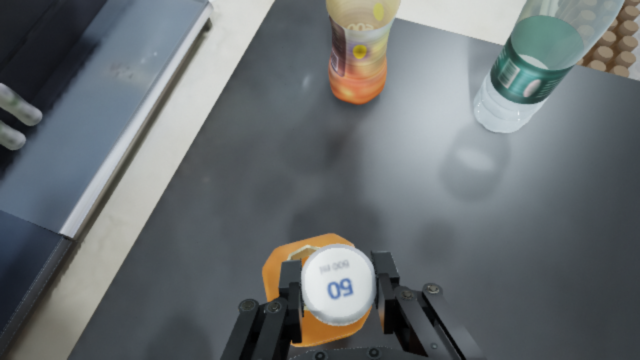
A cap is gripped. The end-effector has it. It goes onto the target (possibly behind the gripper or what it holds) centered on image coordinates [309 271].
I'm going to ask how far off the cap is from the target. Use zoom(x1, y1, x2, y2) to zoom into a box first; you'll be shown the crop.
zoom(230, 150, 440, 360)
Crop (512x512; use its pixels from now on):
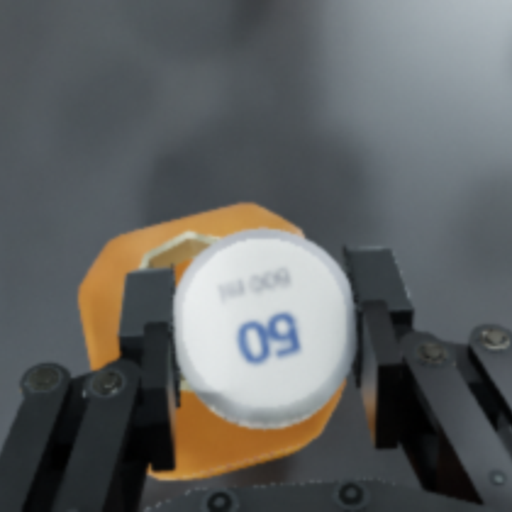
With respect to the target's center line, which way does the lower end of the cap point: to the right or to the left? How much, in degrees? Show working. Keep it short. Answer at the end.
Lower end at (263, 337)
20 mm back along its center line: (264, 320)
If it were straight, that would be at (263, 321)
The difference has a component of 0.8 px to the right
At about 5.98 px/mm, that's 0.8 / 5.98 = 0.1 mm
Its upper end leans asin(0.1 / 20) = 0° that way
Answer: 0°
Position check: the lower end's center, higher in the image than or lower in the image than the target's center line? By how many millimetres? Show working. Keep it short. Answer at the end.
Lower end at (263, 337), target at (193, 296)
Gap along the axis ≈ 9.4 mm
Pushed straight on, it lands at (263, 343)
Its miss has a component of 47.8 px toward the bottom of the picture
Scale that way ≈ 5.17 px/mm
Offset = 47.8 / 5.17 = 9.2 mm
Answer: lower, 9.2 mm
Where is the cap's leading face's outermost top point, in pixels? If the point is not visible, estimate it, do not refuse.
(262, 251)
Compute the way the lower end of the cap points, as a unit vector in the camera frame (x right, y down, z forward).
[0.04, 0.39, 0.92]
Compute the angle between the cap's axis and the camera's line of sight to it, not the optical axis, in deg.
8°
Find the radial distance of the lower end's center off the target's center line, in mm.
16.6 mm
